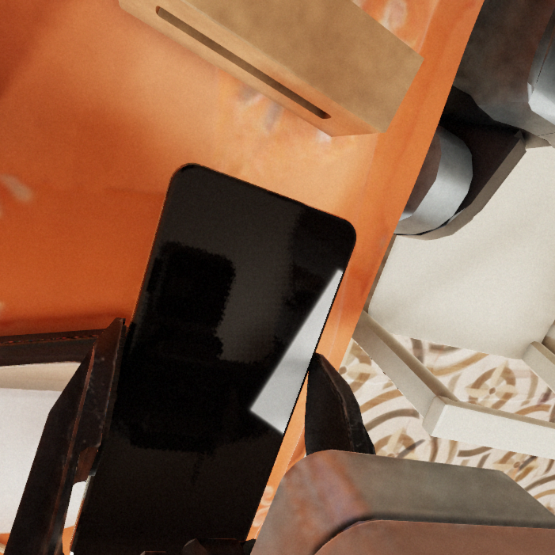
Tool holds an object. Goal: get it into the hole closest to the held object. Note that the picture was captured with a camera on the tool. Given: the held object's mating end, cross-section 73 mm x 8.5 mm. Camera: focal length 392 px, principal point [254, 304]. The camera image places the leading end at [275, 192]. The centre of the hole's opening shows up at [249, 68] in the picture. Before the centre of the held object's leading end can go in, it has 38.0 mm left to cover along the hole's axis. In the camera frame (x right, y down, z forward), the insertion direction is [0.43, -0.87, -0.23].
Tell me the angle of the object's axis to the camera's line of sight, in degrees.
84
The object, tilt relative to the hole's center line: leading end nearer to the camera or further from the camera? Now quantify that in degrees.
4° further
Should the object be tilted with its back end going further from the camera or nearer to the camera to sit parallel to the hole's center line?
further
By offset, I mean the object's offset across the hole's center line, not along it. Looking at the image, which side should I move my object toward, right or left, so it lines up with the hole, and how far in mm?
Left, 27 mm
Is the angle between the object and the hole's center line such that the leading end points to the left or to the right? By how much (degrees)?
7° left
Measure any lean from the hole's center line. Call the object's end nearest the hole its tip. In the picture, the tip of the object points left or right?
left
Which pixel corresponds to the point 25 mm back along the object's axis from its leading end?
[254, 259]
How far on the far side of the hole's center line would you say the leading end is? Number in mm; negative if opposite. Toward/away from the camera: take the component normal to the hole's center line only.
-26
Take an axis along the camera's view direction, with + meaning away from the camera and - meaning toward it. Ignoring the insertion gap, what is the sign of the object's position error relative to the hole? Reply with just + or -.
-
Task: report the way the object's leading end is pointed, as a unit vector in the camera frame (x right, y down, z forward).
[0.31, -0.93, -0.18]
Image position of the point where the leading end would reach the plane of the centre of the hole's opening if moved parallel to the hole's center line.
[326, 86]
